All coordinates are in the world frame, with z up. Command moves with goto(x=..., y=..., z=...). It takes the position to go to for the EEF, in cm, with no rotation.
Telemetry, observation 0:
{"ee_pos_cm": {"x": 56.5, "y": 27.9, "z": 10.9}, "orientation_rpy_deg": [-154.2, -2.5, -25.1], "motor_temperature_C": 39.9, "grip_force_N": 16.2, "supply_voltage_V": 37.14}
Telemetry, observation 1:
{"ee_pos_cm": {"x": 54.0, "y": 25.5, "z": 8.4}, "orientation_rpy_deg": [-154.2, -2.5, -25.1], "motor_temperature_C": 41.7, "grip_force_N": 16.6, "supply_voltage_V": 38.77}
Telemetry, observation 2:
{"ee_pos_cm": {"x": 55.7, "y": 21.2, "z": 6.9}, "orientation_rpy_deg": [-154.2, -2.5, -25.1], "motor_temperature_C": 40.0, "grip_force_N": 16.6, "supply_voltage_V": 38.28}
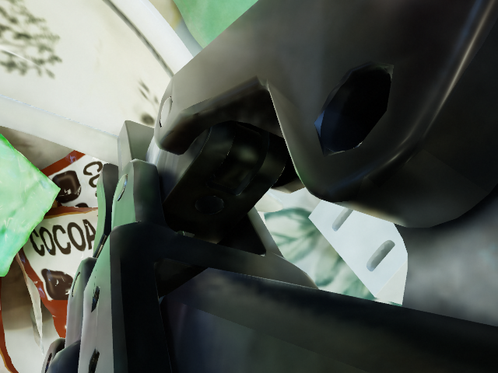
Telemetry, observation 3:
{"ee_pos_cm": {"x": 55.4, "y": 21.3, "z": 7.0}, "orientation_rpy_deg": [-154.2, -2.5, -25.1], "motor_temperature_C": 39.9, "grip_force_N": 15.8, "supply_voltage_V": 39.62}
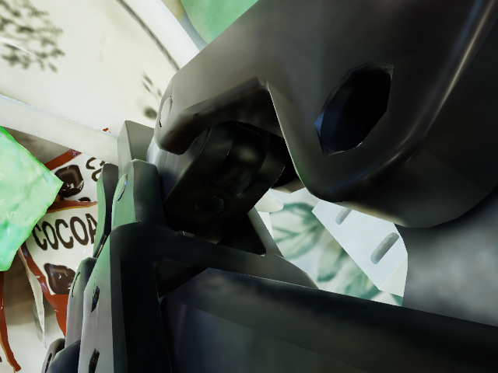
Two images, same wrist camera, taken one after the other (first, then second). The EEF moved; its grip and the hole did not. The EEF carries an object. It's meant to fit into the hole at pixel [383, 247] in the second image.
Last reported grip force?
15.8 N
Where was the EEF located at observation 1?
{"x": 54.0, "y": 25.5, "z": 8.4}
